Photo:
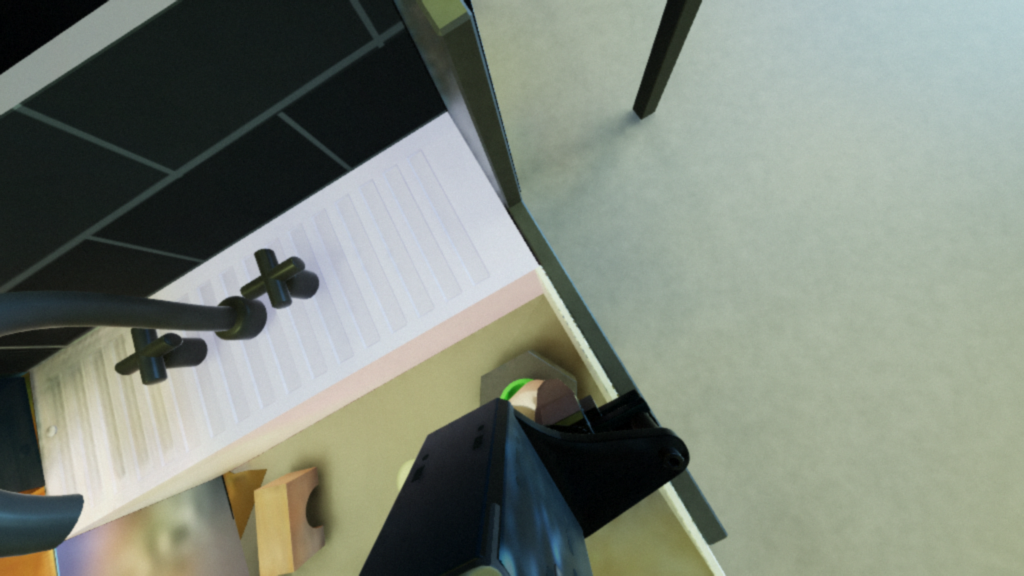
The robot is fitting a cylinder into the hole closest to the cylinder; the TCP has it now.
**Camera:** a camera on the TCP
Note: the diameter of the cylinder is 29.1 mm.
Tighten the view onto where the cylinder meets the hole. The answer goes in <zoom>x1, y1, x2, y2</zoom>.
<zoom>470, 350, 600, 480</zoom>
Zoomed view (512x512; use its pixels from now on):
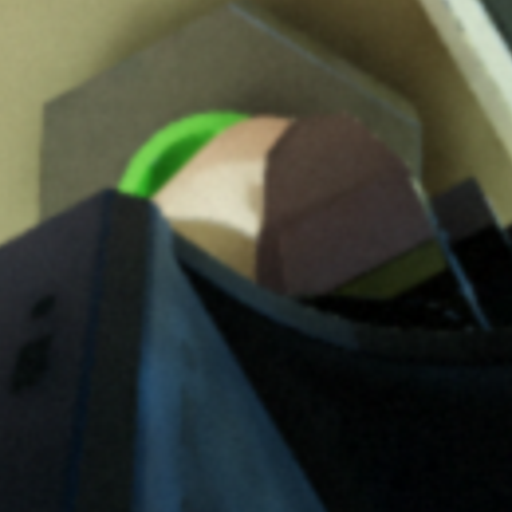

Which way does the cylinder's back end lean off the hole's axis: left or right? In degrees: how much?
1° left

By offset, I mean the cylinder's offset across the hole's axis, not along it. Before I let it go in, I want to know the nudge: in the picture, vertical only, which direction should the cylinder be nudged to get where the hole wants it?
Down

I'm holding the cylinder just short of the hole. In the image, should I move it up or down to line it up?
down

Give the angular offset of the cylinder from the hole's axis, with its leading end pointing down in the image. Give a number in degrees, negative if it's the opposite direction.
+1
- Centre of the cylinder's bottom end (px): (269, 202)
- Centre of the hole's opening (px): (224, 230)
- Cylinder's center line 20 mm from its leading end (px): (258, 226)
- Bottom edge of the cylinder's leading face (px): (270, 291)
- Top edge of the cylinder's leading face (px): (268, 116)
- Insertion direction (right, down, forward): [0.16, 0.16, 0.97]

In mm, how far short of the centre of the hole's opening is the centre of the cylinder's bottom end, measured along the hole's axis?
Hard to tell when looking along the axis: probably 0 to 10 mm. A side view would help.
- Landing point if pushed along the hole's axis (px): (270, 199)
